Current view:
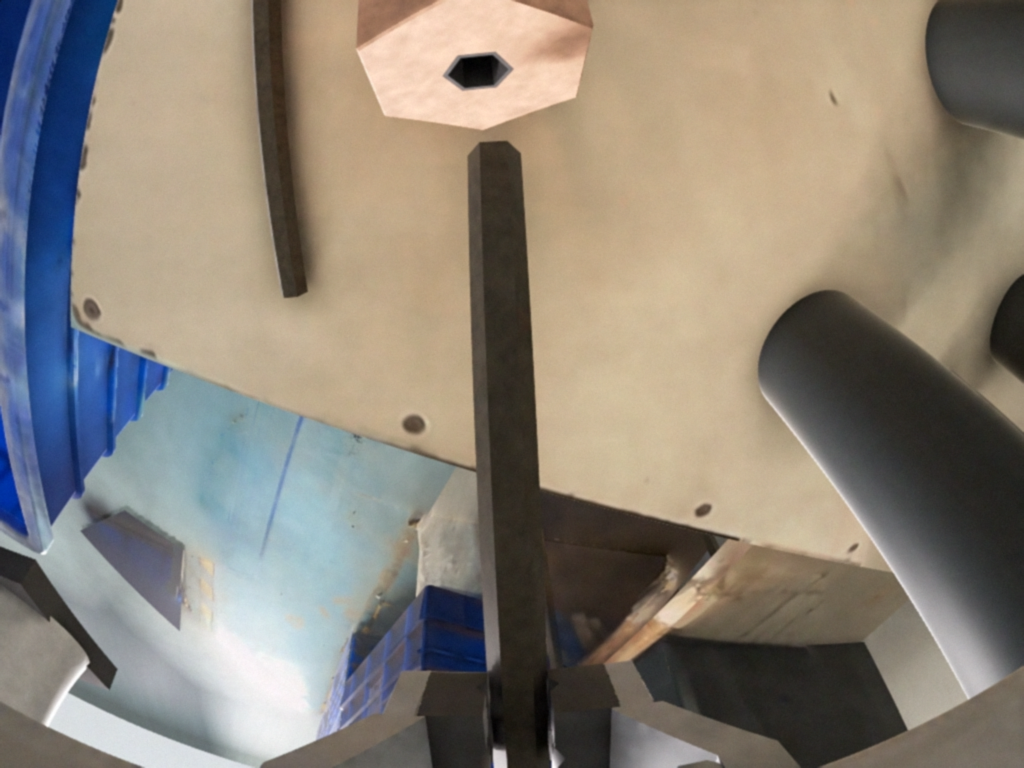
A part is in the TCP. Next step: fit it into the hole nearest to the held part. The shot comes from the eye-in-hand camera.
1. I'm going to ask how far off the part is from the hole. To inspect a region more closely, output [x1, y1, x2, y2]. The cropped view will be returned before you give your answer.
[330, 0, 660, 330]
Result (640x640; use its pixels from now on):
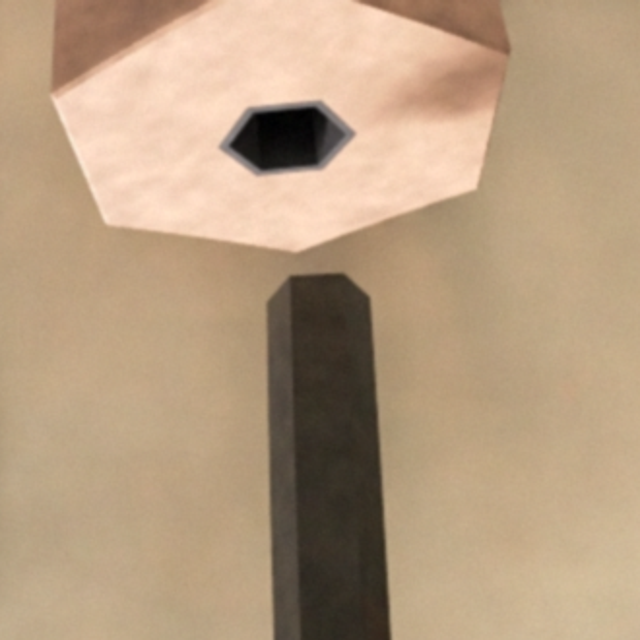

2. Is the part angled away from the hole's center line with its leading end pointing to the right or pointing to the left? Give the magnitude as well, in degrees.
3 deg right

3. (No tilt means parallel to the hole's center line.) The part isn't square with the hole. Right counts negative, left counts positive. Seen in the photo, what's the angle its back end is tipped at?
3°

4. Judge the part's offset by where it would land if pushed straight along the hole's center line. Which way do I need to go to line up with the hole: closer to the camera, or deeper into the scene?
Closer to the camera.

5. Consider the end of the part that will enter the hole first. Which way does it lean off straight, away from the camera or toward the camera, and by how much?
Away from the camera, 7°

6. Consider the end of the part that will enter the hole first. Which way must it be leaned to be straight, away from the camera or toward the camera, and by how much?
Toward the camera, 7°

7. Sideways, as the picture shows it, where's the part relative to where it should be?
Too far right

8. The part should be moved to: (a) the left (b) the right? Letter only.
a

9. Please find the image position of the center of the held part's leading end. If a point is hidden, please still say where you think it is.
(318, 299)

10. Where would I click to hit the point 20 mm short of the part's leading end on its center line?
(325, 481)

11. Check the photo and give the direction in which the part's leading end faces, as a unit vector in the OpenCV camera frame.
[-0.05, -0.99, 0.14]

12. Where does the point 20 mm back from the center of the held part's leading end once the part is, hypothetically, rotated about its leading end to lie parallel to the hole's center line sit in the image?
(339, 488)

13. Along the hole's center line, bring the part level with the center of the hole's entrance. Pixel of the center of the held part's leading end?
(303, 164)

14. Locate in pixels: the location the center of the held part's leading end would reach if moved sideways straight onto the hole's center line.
(301, 278)
